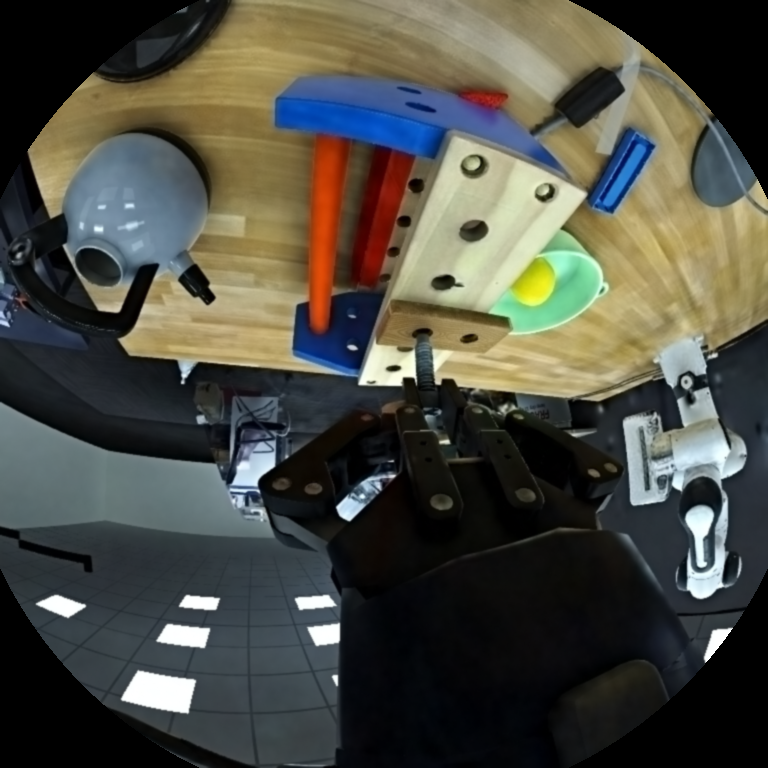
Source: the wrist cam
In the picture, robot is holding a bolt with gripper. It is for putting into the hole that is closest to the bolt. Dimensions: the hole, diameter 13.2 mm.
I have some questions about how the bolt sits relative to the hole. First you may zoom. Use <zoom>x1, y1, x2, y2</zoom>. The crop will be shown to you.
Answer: <zoom>390, 300, 490, 400</zoom>
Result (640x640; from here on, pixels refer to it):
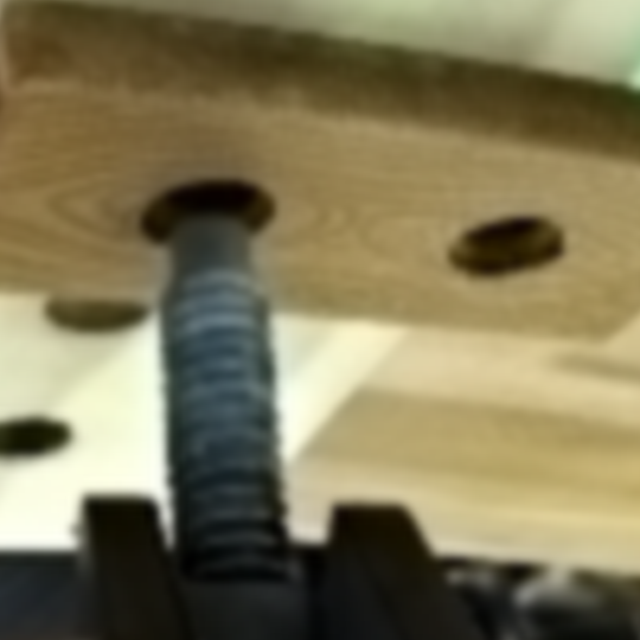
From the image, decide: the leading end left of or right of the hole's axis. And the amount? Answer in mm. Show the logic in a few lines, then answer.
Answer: Leading end at (208, 233), hole at (207, 216)
Gap along the axis ≈ 2.2 mm
Pushed straight in, it lands at (206, 215)
Its miss has a component of 1.1 px left
Scale that way ≈ 9.73 px/mm
Offset = 1.1 / 9.73 = 0.1 mm
=> 0.1 mm left
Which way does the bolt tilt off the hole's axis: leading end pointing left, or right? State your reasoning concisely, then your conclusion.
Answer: Leading end at (208, 233)
30 mm back along its center line: (226, 498)
If it were straight, that would be at (245, 507)
The difference has a component of 17.6 px left
At about 10.5 px/mm, that's 17.6 / 10.5 = 1.7 mm
Its back end leans asin(1.7 / 30) = 3° that way, so its leading end points right
=> right
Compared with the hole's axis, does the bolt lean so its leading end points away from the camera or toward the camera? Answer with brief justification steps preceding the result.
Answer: If it were straight, the bolt would be seen about 61° from end-on
It's seen about 56° from end-on
Its back end leans 61 - 56 = 5° toward the camera, so its leading end points away from the camera
=> away
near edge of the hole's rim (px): (202, 183)
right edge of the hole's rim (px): (271, 207)
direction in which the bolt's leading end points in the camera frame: [0.01, -0.91, 0.42]
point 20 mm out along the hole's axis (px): (231, 392)
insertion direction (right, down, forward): [-0.07, -0.93, 0.35]
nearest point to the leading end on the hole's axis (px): (210, 234)
